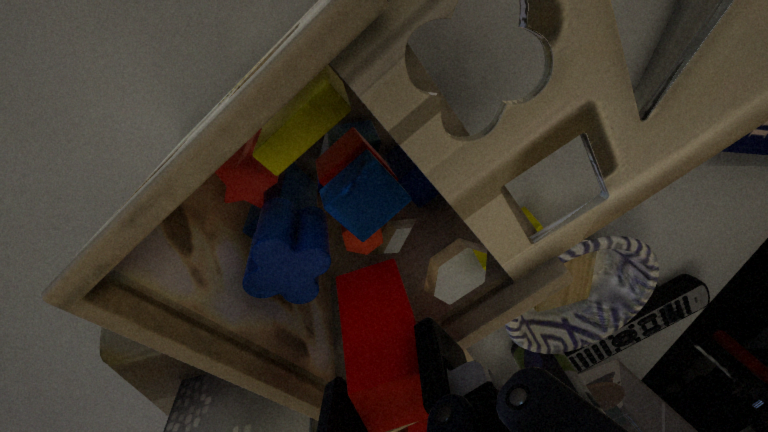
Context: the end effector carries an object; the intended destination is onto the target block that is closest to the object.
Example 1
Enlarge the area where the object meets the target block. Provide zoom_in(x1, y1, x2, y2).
zoom_in(200, 62, 570, 432)
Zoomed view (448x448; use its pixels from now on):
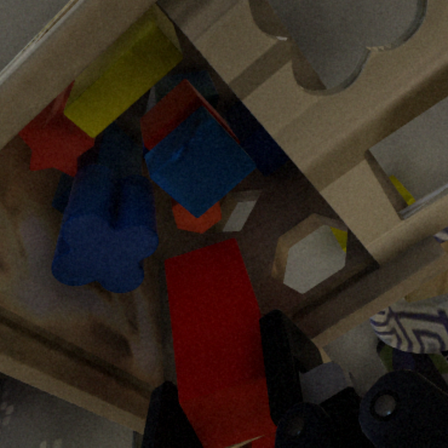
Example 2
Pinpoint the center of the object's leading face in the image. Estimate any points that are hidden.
(208, 273)
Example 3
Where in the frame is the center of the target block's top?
(197, 213)
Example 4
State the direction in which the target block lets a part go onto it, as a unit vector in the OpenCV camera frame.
[-0.17, -0.53, 0.83]
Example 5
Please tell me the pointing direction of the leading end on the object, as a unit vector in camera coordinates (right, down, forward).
[-0.18, -0.52, 0.84]
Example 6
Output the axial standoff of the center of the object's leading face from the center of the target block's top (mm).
52.0 mm
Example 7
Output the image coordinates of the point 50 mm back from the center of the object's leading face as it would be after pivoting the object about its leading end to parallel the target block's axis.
(231, 389)
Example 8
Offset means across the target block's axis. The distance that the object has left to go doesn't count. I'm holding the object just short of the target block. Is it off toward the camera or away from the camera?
It's off toward the camera.
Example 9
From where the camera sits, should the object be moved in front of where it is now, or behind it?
behind
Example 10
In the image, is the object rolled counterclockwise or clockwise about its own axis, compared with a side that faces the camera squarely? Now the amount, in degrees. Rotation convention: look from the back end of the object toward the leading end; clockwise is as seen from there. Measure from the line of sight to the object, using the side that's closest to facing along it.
counterclockwise, 5.9 deg
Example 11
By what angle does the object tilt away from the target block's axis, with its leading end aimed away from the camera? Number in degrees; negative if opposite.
+0.6
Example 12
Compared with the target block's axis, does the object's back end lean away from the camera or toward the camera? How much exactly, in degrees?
toward, 0.6 deg
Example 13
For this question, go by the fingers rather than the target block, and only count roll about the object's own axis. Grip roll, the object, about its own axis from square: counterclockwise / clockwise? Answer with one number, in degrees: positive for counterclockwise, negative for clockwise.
-24.8
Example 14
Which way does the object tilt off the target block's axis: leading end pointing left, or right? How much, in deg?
left, 0.6 deg
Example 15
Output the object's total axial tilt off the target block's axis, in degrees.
0.9 deg
